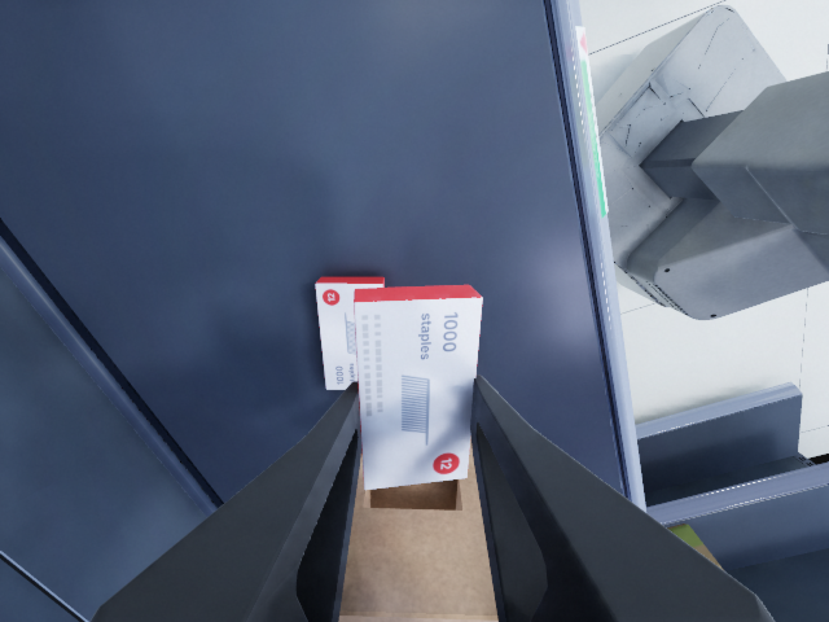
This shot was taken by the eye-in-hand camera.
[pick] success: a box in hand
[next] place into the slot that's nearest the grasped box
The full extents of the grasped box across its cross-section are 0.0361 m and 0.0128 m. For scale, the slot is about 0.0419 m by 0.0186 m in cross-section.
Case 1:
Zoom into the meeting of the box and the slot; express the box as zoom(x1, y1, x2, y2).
zoom(220, 132, 710, 622)
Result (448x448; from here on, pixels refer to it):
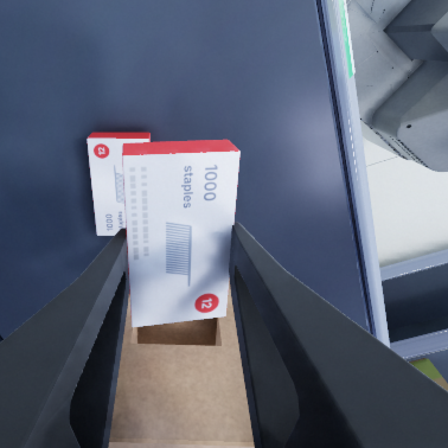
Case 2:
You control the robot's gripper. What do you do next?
Twist the box 10° clockwise, as seen from its tail end. Move the box 18 mm to the far side. Then push it straight in.
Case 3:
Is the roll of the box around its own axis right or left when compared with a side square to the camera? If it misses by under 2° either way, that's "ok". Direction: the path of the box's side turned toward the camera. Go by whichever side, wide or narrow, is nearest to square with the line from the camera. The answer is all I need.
right
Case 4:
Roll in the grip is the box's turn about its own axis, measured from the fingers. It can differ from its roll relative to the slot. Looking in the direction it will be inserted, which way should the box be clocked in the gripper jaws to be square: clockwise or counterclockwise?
Clockwise
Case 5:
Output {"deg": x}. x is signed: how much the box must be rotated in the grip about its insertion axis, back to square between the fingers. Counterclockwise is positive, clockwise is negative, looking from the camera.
{"deg": -8}
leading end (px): [177, 309]
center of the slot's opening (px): [176, 327]
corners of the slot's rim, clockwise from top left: [136, 310], [217, 313], [222, 346], [130, 343]
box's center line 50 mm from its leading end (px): [179, 195]
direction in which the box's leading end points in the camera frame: [-0.01, 0.93, 0.36]
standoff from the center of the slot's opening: 30 mm
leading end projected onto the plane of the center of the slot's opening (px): [176, 362]
